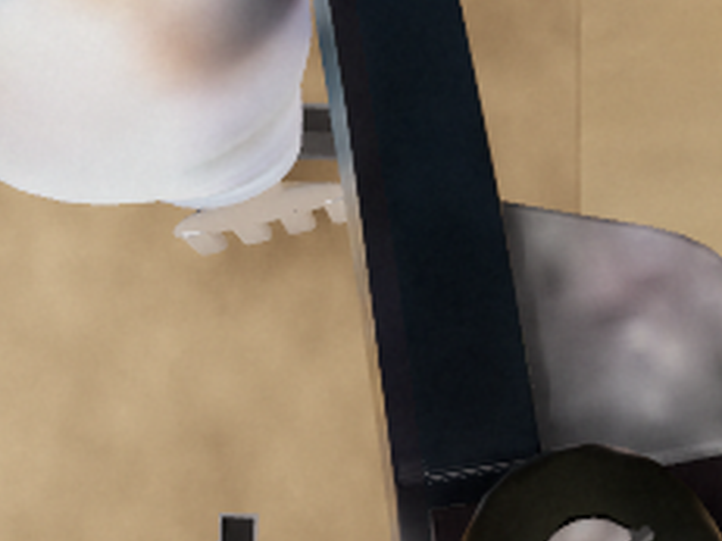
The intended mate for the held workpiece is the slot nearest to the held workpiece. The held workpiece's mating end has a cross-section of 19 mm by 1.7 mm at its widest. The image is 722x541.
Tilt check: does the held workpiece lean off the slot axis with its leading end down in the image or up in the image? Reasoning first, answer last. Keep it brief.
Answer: Leading end at [279, 230]
50 mm back along its center line: [235, 169]
If it were straight, that would be at [244, 322]
The difference has a component of 149.8 px up in the image
At about 12.11 px/mm, that's 149.8 / 12.11 = 12.4 mm
Its tail end leans asin(12.4 / 50) = 14° that way, so its leading end points down in the image
=> Down

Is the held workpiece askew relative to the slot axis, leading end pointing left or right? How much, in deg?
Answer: 1° right

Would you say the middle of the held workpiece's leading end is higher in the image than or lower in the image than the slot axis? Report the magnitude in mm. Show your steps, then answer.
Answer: Leading end at [279, 230], slot at [250, 129]
Gap along the axis ≈ 2.9 mm
Pushed straight in, it lands at [281, 225]
Its miss has a component of 96.1 px down in the image
Scale that way ≈ 9.69 px/mm
Offset = 96.1 / 9.69 = 9.9 mm
=> 9.9 mm lower

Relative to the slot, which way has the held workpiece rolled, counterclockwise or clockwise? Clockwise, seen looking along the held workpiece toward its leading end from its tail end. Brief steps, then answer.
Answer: Across its leading end, its midline runs from [199, 249] to [359, 211]
Matched to the slot, that would run from [197, 227] to [361, 232]
So it's rolled about 14° counterclockwise
=> Counterclockwise
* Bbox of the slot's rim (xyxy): [148, 104, 352, 155]
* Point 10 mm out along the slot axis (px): [243, 140]
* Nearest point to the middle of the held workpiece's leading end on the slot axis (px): [248, 132]
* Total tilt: 14°
